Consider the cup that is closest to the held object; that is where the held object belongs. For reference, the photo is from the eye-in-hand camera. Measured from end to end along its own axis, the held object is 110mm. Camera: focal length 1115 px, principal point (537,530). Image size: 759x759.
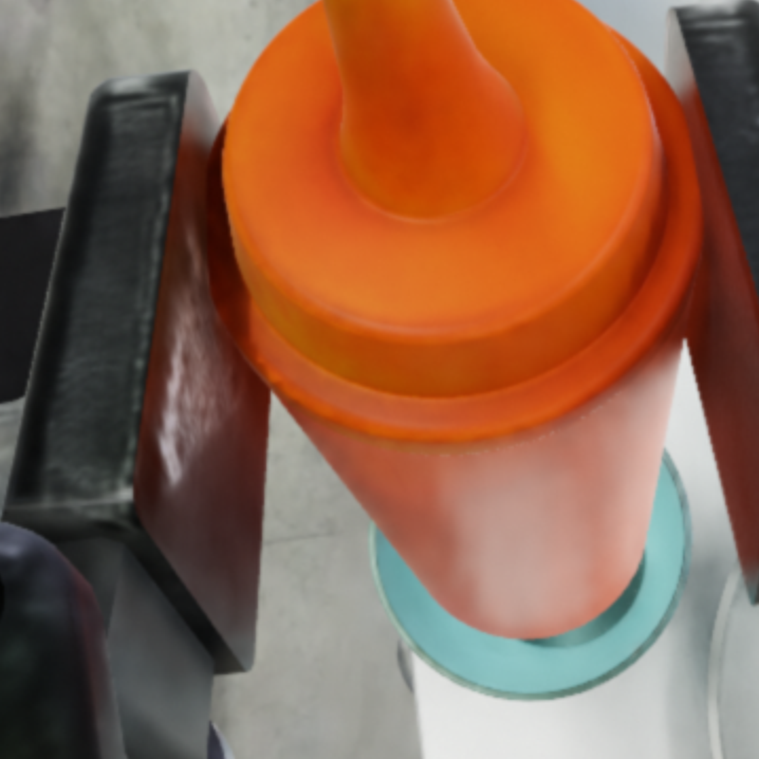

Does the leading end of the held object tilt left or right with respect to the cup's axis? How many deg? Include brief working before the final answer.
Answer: Leading end at (526,520)
50 mm back along its center line: (494,387)
If it were straight, that would be at (482,480)
The difference has a component of 10.3 px right
At about 10.23 px/mm, that's 10.3 / 10.23 = 1.0 mm
Its tail end leans asin(1.0 / 50) = 1° that way, so its leading end points left
So: Left, 1°

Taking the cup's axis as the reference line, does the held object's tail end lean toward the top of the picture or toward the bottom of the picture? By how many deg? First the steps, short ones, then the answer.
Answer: Leading end at (526,520)
50 mm back along its center line: (494,387)
If it were straight, that would be at (482,480)
The difference has a component of 94.4 px toward the top of the picture
At about 10.21 px/mm, that's 94.4 / 10.21 = 9.2 mm
Its tail end leans asin(9.2 / 50) = 11° that way, so its leading end points toward the bottom of the picture
So: Up, 11°

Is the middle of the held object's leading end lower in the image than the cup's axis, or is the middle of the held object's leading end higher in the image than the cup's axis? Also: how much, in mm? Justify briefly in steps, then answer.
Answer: Leading end at (526,520), cup at (528,537)
Gap along the axis ≈ 4.3 mm
Pushed straight in, it lands at (529,523)
Its miss has a component of 13.8 px toward the top of the picture
Scale that way ≈ 6.88 px/mm
Offset = 13.8 / 6.88 = 2.0 mm
So: Higher, 2.0 mm
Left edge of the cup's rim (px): (374,537)
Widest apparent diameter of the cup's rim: 310 px
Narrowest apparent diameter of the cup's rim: 306 px
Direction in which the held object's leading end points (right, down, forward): [0.05, 0.25, 0.97]
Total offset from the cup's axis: 2.0 mm
